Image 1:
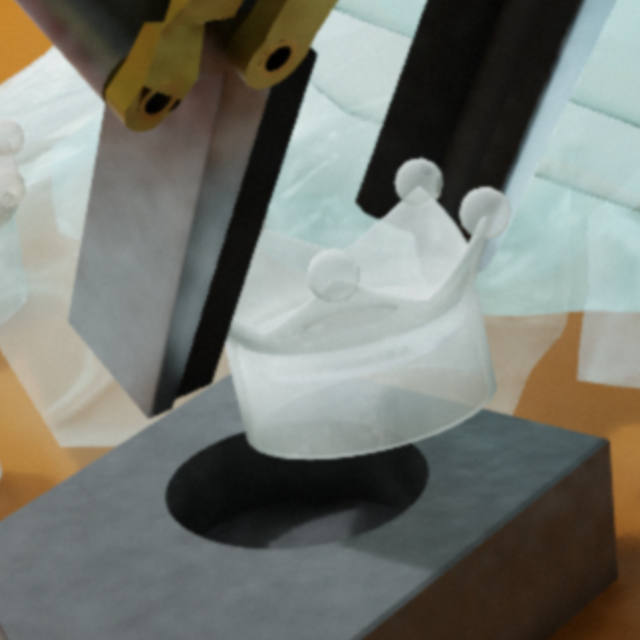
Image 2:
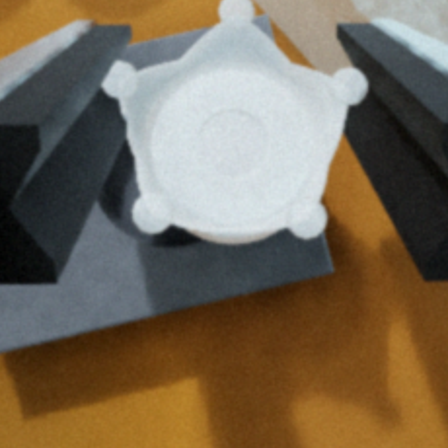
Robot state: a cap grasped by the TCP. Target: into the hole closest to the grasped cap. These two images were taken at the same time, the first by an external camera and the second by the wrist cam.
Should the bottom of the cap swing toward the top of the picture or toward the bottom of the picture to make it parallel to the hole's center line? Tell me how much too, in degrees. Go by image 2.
up, 10.5°
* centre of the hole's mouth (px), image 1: (296, 481)
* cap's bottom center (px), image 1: (371, 410)
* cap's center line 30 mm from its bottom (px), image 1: (329, 223)
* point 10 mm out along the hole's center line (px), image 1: (289, 422)
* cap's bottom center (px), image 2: (232, 163)
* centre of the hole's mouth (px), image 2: (170, 166)
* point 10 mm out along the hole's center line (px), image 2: (166, 160)
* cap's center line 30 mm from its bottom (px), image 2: (233, 114)
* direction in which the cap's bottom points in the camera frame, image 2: [0.00, 0.35, 0.94]
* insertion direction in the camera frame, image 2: [0.00, 0.17, 0.98]
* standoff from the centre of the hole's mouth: 5.7 mm
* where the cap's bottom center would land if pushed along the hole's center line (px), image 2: (232, 166)
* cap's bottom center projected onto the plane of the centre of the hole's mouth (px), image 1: (375, 444)
